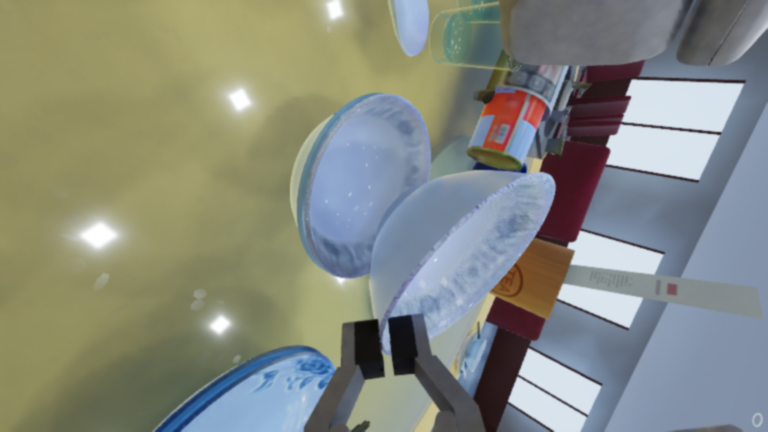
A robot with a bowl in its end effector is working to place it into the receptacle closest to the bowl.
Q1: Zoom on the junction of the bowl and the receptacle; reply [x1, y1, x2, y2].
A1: [220, 0, 550, 330]
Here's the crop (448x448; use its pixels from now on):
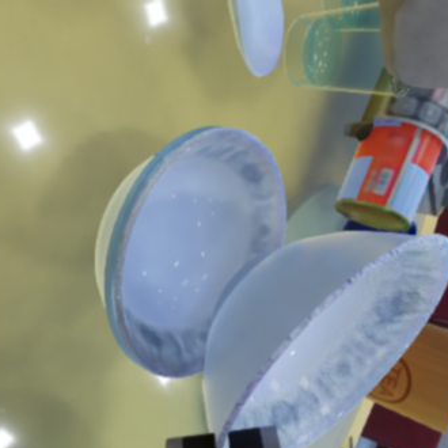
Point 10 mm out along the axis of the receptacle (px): (238, 268)
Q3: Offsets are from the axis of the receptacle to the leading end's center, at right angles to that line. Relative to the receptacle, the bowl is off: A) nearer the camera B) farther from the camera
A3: B
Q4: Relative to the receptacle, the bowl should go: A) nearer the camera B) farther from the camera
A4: A
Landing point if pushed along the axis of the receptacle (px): (217, 280)
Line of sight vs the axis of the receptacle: 55 degrees
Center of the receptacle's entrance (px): (220, 262)
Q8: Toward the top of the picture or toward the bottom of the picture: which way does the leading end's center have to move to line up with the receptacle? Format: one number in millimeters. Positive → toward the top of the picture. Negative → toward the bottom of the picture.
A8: 8.4
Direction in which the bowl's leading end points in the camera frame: [-0.58, -0.59, 0.56]
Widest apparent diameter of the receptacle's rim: 248 px
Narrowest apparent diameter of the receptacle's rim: 147 px
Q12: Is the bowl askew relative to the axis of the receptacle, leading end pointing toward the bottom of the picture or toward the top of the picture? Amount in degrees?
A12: 19 degrees up
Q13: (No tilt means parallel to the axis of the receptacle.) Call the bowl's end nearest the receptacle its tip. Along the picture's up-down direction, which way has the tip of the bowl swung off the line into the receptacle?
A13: Upward
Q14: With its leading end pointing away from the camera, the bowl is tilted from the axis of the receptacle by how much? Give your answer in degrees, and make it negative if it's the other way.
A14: 5
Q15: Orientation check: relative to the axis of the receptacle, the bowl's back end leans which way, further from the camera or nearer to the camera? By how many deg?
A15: 5 degrees nearer
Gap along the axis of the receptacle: 23.3 mm
